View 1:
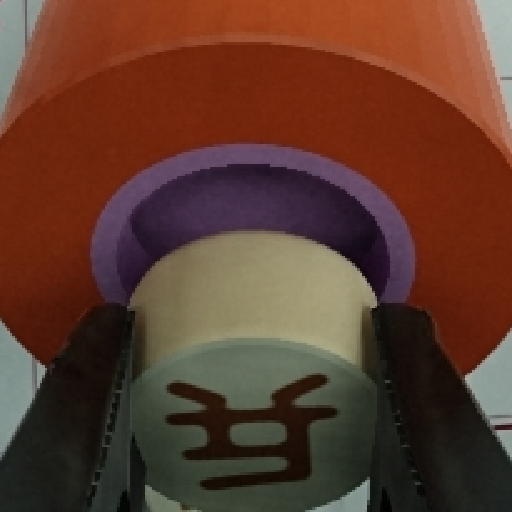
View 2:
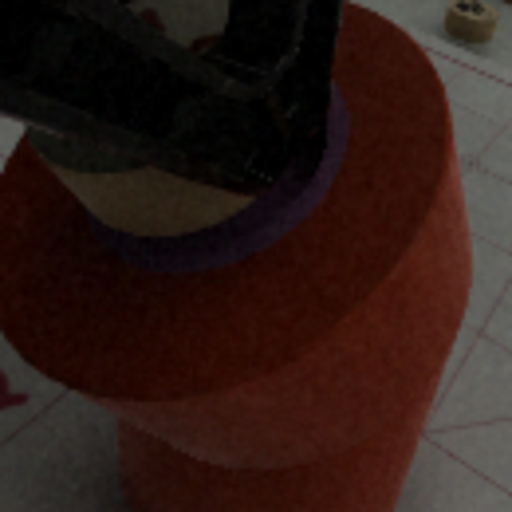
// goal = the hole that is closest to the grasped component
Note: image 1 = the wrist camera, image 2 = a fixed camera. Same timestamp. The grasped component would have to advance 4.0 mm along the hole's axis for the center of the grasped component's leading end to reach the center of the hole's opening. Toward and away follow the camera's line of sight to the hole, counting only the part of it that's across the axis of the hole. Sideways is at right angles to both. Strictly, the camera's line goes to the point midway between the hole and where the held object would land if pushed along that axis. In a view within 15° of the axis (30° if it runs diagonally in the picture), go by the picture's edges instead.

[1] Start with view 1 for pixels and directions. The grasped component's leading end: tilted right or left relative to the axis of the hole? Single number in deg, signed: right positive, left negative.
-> -1.6
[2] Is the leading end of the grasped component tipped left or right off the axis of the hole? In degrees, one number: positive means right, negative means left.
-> -1.6
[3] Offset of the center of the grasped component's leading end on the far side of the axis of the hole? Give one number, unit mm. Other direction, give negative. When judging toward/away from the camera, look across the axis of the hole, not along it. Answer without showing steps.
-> 2.5
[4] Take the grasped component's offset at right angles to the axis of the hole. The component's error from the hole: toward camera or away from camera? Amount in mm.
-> Away from camera, 2.5 mm.
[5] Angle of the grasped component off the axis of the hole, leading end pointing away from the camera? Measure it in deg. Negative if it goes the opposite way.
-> 1.4
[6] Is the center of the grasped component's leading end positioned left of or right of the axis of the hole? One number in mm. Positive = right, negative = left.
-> 0.3
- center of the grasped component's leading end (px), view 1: (253, 316)
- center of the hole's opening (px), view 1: (252, 266)
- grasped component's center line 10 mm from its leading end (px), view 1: (253, 409)
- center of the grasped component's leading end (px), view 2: (192, 142)
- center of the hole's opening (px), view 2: (217, 145)
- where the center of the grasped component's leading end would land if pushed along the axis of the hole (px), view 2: (205, 162)
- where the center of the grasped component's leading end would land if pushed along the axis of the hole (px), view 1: (255, 283)
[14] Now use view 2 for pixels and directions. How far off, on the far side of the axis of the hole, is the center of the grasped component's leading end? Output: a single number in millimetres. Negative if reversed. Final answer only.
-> -1.3
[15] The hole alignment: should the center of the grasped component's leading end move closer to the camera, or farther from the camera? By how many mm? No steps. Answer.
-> 1.3 mm farther
